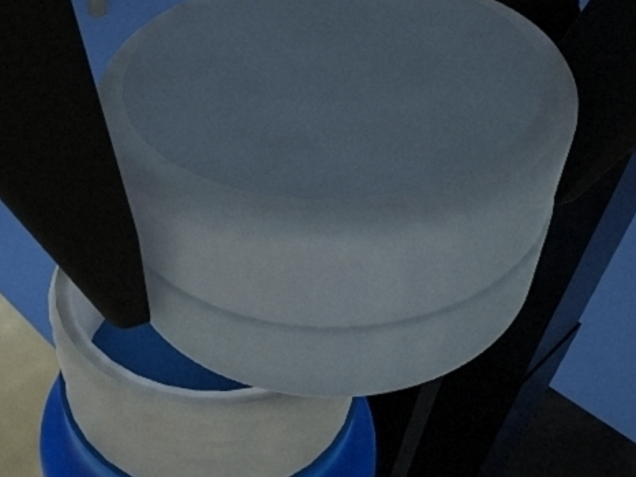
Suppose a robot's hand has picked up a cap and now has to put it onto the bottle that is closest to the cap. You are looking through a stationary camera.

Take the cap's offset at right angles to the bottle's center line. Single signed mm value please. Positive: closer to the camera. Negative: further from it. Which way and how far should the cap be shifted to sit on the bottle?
2.3
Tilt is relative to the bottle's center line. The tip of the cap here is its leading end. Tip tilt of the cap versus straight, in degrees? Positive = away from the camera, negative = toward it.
+2°
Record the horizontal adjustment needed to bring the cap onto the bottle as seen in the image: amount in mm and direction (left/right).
11.0 mm left
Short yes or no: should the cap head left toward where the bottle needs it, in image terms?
Yes
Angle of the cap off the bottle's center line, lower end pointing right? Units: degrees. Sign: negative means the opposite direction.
6
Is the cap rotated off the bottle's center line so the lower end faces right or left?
right
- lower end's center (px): (320, 235)
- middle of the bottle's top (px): (212, 276)
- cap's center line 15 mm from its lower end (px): (323, 115)
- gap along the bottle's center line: 5.3 mm
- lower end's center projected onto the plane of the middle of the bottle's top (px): (315, 271)
